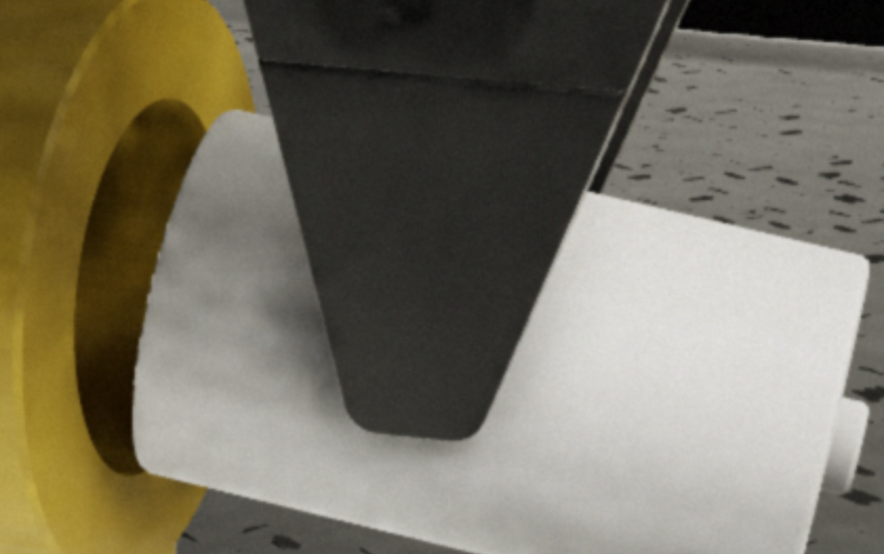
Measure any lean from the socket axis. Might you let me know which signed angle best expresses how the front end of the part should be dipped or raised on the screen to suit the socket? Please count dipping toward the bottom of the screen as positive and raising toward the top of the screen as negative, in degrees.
+6°
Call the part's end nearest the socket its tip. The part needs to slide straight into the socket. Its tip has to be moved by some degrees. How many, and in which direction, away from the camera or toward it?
10 degrees, away from the camera.
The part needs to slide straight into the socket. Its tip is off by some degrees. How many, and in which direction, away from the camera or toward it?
10 degrees, toward the camera.
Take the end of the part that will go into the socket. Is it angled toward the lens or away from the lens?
Toward the lens
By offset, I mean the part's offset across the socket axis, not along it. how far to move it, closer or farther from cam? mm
farther, 3 mm
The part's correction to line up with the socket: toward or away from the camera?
Away
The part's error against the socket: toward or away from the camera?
Toward
